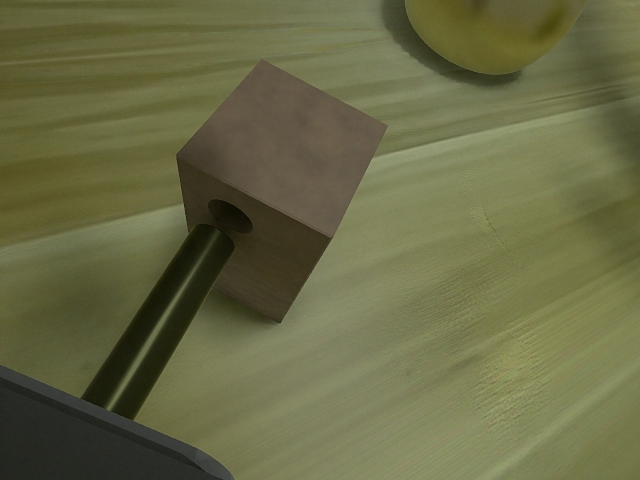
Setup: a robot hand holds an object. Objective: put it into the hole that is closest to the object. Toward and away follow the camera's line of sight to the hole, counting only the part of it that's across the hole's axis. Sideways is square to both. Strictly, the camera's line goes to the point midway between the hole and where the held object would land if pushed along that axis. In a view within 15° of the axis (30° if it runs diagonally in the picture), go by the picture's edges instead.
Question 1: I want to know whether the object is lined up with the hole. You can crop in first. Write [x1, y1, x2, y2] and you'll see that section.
[80, 170, 310, 400]
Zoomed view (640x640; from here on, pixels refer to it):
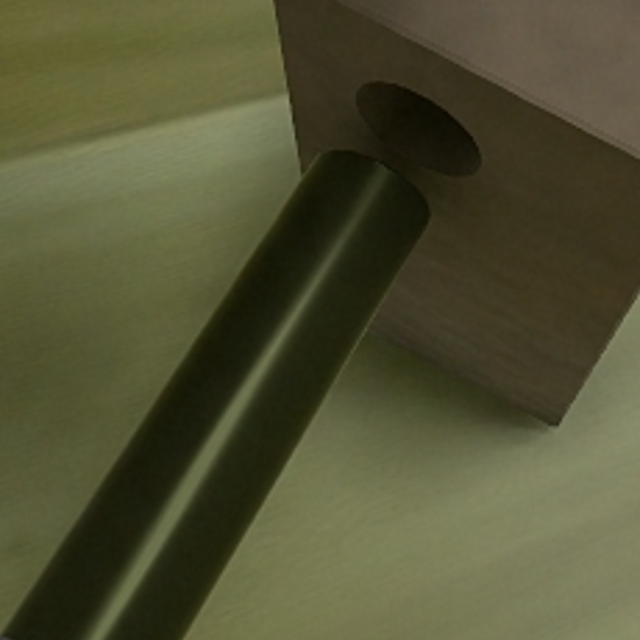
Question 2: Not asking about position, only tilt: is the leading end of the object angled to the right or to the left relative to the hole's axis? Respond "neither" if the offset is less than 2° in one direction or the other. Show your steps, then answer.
Leading end at (375, 186)
30 mm back along its center line: (220, 441)
If it were straight, that would be at (200, 436)
The difference has a component of 18.9 px to the right
At about 11.26 px/mm, that's 18.9 / 11.26 = 1.7 mm
Its back end leans asin(1.7 / 30) = 3° that way, so its leading end points to the left
Answer: left
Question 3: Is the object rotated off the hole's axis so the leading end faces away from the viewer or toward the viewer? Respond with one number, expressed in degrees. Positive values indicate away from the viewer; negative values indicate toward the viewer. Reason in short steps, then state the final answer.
If it were straight, the object would be seen about 68° from end-on
It's seen about 63° from end-on
Its back end leans 68 - 63 = 5° toward the viewer, so its leading end points away from the viewer
Answer: +5
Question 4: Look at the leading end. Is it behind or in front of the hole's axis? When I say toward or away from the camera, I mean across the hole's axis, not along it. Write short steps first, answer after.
Leading end at (375, 186), hole at (418, 131)
Gap along the axis ≈ 3.2 mm
Pushed straight in, it lands at (391, 163)
Its miss has a component of 41.8 px away from the viewer
Scale that way ≈ 4.0 px/mm
Offset = 41.8 / 4.0 = 10.4 mm
Answer: behind
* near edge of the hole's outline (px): (437, 104)
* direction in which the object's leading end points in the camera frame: [0.31, -0.78, 0.55]
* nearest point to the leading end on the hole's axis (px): (401, 155)
